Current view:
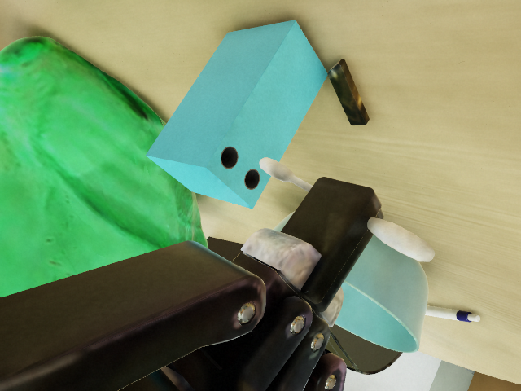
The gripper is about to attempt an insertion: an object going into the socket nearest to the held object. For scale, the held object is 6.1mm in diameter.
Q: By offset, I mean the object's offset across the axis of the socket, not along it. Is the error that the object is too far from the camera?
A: No

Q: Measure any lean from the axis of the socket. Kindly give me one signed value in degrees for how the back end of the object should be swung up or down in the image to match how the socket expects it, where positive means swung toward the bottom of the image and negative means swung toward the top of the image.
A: -12.0°

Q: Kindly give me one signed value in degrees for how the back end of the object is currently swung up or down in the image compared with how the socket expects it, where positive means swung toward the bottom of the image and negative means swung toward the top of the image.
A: +12.0°

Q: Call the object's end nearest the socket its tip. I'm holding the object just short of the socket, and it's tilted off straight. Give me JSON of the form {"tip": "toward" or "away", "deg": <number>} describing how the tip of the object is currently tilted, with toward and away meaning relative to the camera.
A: {"tip": "away", "deg": 9.4}

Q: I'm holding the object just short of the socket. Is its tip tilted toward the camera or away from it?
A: Away from the camera.

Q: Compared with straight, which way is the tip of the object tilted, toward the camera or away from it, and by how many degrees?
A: Away from the camera, 9.4°
